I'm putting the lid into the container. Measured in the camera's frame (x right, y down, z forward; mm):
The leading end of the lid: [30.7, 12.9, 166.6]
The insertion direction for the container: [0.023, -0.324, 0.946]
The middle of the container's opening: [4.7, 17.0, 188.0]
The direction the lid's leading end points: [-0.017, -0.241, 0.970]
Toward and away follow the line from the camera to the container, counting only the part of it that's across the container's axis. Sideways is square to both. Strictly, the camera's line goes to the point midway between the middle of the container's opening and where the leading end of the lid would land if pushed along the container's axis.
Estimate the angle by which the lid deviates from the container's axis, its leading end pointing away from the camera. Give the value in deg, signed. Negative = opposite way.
4
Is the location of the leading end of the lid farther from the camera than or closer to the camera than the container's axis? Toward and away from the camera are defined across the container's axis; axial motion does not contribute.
Closer
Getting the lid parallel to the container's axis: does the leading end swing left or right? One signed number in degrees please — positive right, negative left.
3
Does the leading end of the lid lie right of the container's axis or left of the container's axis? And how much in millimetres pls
Right, 28 mm
